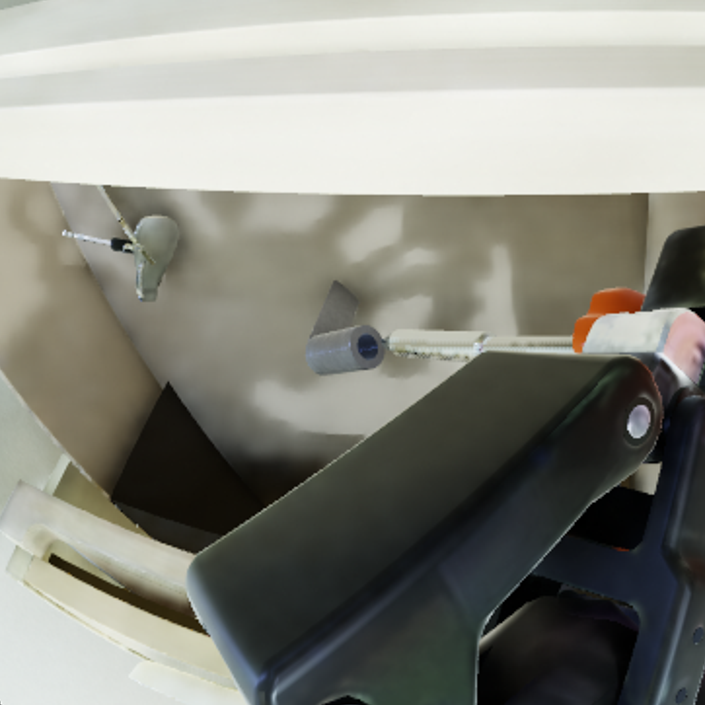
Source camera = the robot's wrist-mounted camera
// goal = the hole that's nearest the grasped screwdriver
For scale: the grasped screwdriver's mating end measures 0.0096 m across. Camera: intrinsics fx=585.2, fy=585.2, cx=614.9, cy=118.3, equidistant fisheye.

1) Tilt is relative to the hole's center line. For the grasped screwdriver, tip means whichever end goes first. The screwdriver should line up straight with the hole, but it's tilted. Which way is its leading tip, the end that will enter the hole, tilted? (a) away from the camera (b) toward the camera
a
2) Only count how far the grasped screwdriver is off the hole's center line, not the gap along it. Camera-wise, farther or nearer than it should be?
Nearer
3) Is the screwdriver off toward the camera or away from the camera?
toward the camera
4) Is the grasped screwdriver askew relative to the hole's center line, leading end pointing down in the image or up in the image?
Up
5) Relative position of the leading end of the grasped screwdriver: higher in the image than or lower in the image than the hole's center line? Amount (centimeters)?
0.10 cm higher
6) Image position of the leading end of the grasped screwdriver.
(381, 341)
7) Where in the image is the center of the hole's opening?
(367, 346)
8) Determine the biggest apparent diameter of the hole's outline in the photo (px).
27
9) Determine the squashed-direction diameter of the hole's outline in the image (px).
20
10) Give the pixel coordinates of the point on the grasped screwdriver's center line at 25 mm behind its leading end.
(419, 344)
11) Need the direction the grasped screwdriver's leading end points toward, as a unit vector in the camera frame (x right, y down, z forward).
[-0.80, 0.24, 0.55]
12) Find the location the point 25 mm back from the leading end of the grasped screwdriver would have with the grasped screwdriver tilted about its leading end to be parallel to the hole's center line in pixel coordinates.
(426, 331)
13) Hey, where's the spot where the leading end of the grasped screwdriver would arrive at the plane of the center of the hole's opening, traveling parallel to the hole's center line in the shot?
(359, 345)
